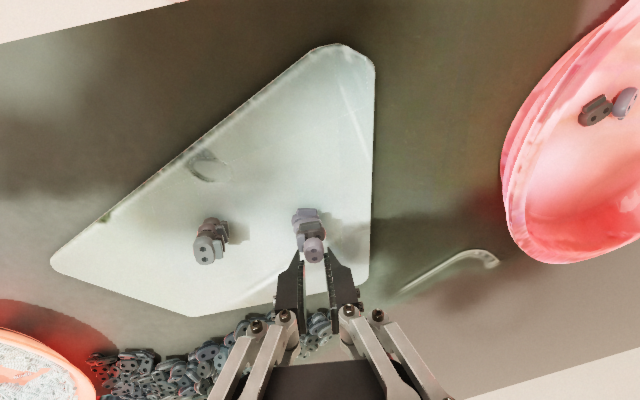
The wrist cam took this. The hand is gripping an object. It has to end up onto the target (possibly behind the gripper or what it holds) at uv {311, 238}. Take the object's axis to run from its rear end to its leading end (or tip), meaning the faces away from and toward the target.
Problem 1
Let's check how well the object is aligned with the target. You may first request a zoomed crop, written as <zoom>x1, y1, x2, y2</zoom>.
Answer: <zoom>260, 190, 360, 290</zoom>
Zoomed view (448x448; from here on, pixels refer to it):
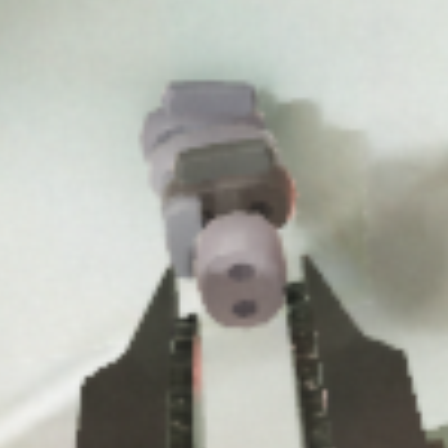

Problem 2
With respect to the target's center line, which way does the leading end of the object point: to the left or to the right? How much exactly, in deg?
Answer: right, 7 degrees

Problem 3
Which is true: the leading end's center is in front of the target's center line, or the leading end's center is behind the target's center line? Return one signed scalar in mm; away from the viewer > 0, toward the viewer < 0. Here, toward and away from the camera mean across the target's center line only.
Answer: 0.0

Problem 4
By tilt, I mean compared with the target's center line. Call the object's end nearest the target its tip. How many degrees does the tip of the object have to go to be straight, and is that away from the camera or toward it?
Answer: 8°, away from the camera

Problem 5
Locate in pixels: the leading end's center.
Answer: (239, 253)

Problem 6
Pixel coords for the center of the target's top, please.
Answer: (232, 216)

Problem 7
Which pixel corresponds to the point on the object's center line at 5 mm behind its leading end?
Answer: (241, 279)

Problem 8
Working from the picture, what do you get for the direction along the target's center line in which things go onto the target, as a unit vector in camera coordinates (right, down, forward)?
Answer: [-0.17, -0.53, 0.83]

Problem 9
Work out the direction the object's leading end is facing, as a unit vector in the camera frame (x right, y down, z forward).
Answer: [-0.08, -0.66, 0.74]

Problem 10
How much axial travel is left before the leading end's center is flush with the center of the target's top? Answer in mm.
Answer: 8.8 mm

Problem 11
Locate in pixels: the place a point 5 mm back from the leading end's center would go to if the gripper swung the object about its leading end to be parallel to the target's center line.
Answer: (245, 275)

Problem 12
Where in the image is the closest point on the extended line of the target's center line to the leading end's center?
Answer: (240, 252)

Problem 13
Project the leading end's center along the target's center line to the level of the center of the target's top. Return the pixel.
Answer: (231, 216)
